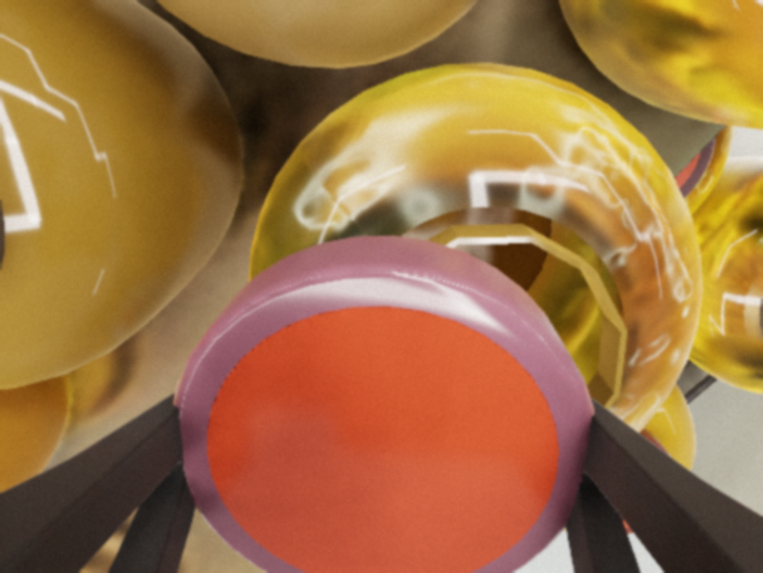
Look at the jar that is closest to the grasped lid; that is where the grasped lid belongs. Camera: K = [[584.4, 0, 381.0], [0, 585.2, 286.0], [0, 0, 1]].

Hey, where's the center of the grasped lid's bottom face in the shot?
[384, 412]
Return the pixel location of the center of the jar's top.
[490, 366]
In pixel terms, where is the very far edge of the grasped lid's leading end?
[412, 549]
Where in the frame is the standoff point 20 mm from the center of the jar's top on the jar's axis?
[506, 412]
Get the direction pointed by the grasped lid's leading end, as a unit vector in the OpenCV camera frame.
[0.04, -0.40, 0.92]
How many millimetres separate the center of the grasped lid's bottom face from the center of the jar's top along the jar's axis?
22.2 mm
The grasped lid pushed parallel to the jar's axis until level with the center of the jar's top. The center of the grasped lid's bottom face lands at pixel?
[385, 360]
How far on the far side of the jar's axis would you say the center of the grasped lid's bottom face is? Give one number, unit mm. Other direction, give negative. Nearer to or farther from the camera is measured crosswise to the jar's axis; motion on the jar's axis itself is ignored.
-5.2
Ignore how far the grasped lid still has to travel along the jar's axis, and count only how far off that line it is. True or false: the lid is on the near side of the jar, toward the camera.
True
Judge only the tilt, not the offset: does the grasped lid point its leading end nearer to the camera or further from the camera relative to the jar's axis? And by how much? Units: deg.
Nearer, 4°
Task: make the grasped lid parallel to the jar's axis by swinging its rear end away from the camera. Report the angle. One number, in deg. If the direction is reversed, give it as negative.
-4
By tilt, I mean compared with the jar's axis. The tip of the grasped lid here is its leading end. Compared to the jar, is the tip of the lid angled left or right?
Right.
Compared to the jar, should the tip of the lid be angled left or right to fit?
Left.
